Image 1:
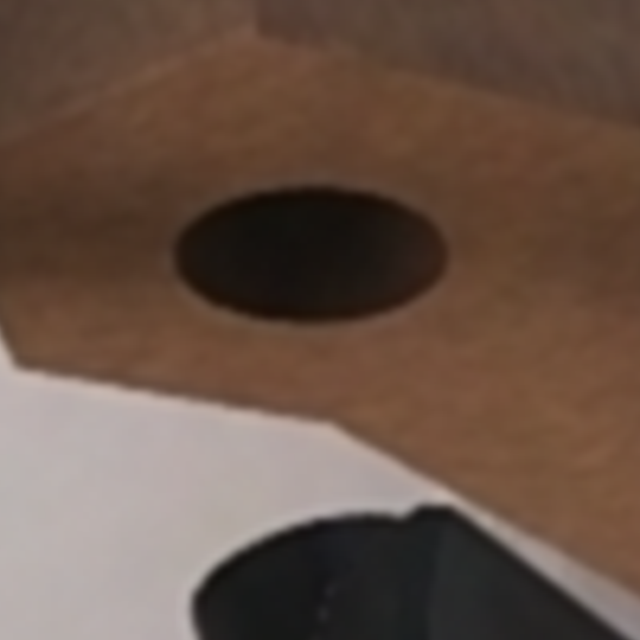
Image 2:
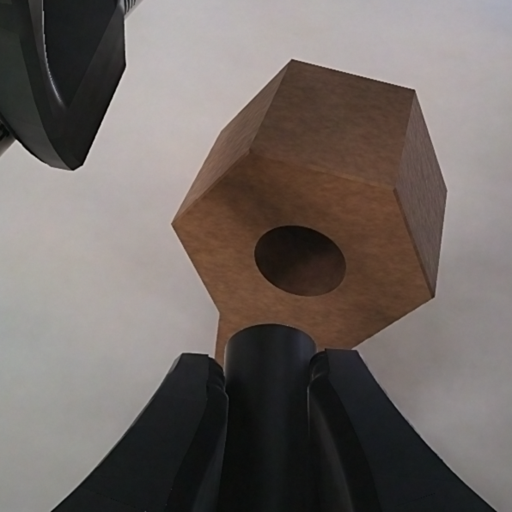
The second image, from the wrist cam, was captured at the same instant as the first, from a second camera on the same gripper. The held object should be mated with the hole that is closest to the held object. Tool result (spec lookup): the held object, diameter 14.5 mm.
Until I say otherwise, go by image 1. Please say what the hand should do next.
Tilt the held object's rear end 15° left and 4° farther from the camera, pivoting on its leading end. Then slide it straight in.
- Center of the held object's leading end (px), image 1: (312, 577)
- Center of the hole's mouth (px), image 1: (311, 258)
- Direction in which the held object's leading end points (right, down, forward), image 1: [-0.30, -0.82, 0.49]
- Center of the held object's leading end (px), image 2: (271, 349)
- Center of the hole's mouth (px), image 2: (299, 262)
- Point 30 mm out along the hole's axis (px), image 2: (256, 396)
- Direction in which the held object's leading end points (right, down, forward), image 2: [0.01, -0.70, 0.71]
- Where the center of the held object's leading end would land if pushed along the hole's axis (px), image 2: (299, 261)
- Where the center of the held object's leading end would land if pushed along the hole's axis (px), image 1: (310, 258)
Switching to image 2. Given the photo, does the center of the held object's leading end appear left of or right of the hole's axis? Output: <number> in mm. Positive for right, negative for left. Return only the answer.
-0.1
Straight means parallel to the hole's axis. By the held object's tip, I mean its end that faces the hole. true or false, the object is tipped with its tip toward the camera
true
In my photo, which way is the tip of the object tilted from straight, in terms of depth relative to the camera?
Toward the camera
